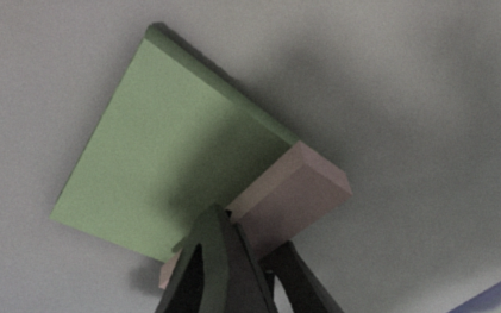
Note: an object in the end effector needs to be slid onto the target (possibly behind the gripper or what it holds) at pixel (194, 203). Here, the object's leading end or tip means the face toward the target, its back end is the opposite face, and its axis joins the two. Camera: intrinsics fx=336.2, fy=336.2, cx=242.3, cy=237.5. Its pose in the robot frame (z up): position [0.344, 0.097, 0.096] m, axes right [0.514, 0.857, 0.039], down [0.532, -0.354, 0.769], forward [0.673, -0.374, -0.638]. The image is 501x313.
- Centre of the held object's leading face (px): (238, 227)
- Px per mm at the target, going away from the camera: 2.0
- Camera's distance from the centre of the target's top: 12.1 cm
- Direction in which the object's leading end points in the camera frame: [-0.05, -0.80, 0.59]
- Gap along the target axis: 9.3 mm
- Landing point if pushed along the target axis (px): (238, 208)
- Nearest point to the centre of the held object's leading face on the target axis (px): (192, 222)

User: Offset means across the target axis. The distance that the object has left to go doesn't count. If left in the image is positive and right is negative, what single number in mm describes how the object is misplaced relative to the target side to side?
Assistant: -15.6 mm

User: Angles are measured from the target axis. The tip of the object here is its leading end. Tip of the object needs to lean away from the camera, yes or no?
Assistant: Yes

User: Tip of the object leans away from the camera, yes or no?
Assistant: No

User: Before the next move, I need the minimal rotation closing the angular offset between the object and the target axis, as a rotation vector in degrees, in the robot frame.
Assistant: [-1, -3, 0]

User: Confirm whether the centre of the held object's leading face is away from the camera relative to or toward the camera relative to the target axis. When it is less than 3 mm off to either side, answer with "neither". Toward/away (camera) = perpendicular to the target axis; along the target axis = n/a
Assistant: neither

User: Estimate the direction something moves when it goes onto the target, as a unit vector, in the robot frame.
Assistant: [0.00, 0.00, -1.00]

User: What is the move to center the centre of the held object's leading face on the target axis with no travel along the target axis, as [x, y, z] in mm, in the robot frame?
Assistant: [-10.7, -11.6, 0.0]

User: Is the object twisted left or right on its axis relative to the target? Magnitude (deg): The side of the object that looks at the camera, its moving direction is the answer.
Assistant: Left, 1 deg
